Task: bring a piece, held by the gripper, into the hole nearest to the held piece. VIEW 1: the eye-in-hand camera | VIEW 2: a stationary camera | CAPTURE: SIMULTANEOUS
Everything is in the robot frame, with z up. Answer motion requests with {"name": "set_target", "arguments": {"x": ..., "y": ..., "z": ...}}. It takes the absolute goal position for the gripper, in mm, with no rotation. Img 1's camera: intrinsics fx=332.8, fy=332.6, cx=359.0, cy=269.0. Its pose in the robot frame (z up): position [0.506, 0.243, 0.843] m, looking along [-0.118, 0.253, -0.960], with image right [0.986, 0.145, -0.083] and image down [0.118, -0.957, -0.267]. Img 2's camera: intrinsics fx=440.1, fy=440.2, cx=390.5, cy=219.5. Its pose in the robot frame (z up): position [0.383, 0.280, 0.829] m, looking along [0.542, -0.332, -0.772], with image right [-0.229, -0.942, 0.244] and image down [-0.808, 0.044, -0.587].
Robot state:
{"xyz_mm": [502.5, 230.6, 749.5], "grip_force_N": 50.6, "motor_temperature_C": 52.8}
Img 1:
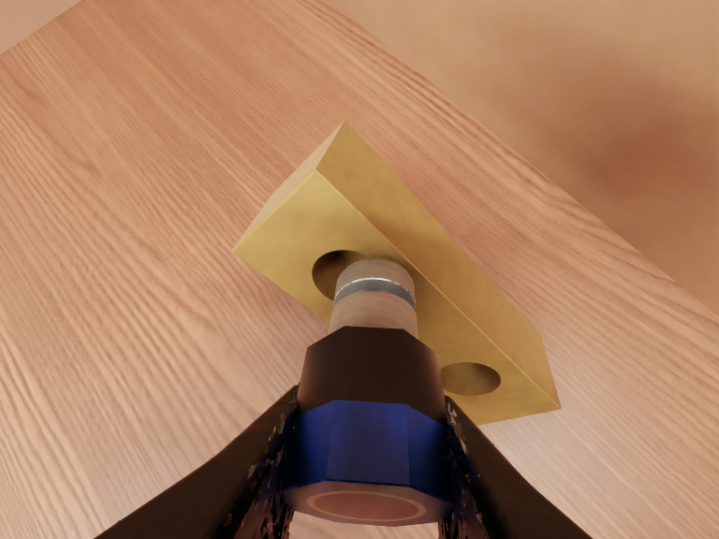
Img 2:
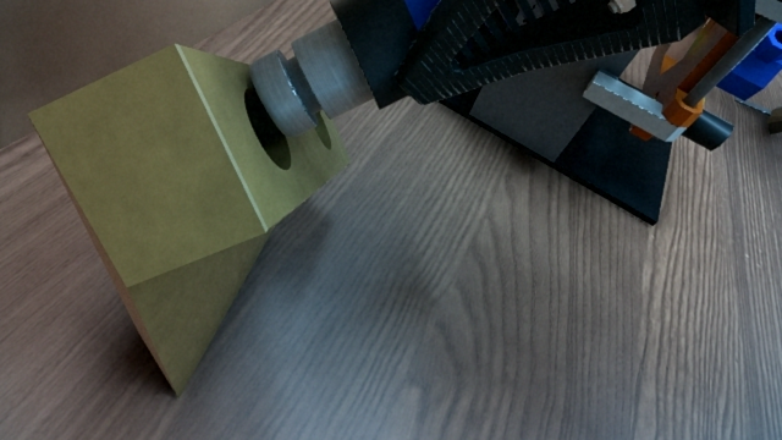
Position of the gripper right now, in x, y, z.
[502.5, 230.6, 749.5]
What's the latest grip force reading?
50.6 N
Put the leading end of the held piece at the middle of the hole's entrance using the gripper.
{"name": "set_target", "arguments": {"x": 493.1, "y": 231.7, "z": 746.7}}
